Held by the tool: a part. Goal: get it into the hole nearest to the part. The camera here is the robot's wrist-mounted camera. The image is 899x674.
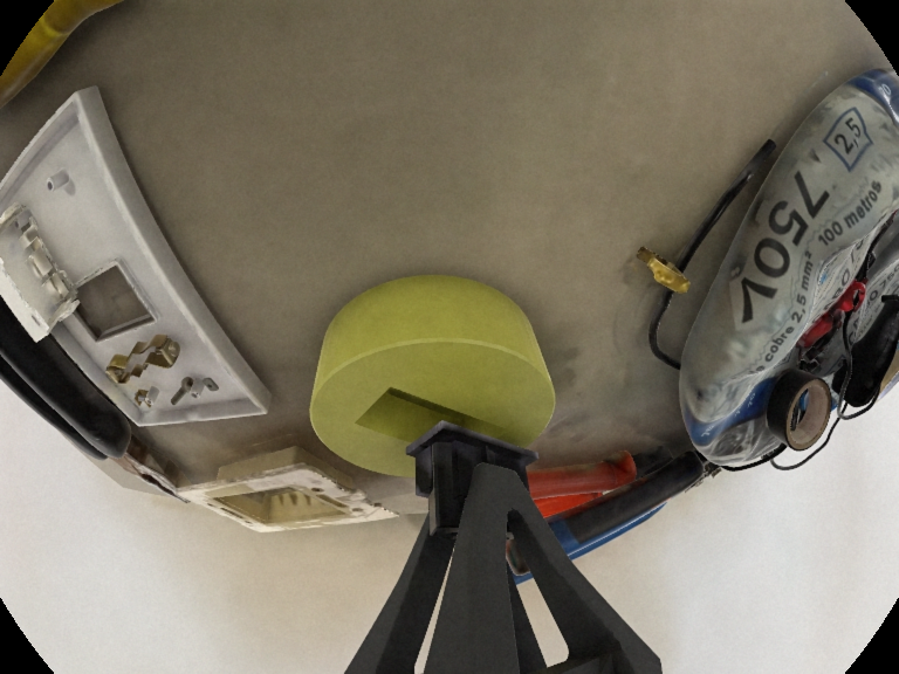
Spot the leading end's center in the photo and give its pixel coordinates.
(475, 451)
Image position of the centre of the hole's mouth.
(434, 428)
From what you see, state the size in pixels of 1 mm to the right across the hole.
3.3
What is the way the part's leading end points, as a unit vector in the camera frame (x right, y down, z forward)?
[-0.08, -0.68, 0.72]
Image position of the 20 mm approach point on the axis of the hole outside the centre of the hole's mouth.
(439, 490)
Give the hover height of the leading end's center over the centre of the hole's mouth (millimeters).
4.8
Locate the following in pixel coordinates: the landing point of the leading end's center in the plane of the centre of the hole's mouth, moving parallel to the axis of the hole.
(473, 438)
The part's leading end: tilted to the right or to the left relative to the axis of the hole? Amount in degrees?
0.6 degrees right
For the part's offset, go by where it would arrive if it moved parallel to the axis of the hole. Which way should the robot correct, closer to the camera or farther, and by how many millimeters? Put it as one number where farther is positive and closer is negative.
-8.7 mm
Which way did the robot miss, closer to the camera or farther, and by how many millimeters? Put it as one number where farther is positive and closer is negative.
+8.7 mm
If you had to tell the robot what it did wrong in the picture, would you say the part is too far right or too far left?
I'd say it's too far right.
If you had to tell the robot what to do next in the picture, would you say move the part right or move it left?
I'd say move it left.
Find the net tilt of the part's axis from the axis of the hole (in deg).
0.8
